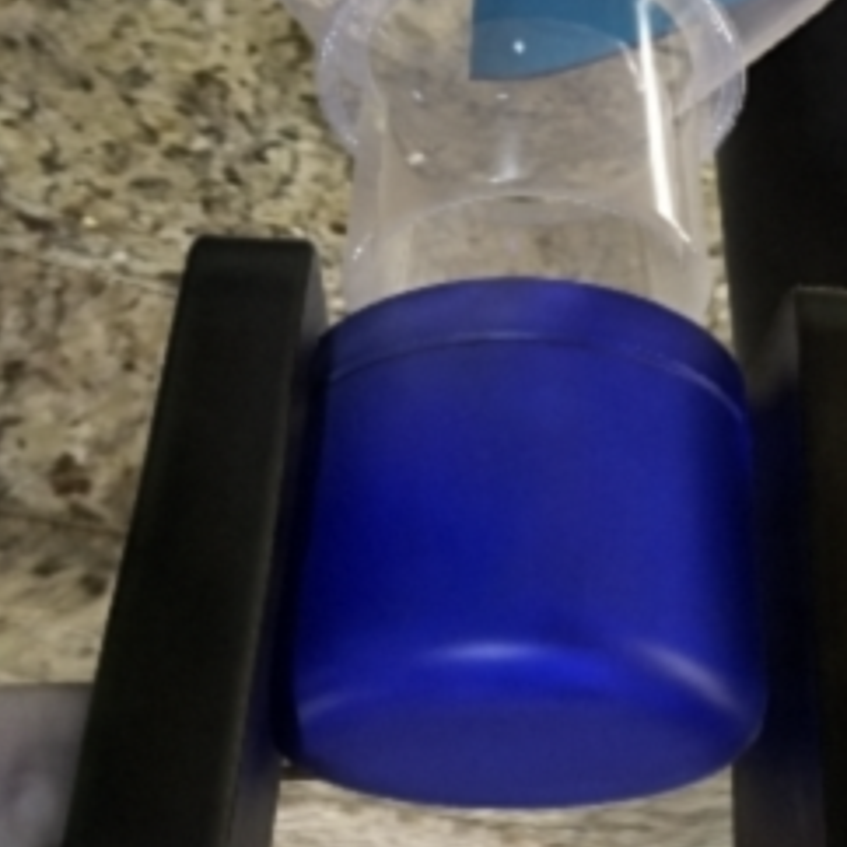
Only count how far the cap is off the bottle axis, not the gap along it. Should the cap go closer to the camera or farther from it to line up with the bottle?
Closer
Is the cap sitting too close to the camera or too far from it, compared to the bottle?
Too far
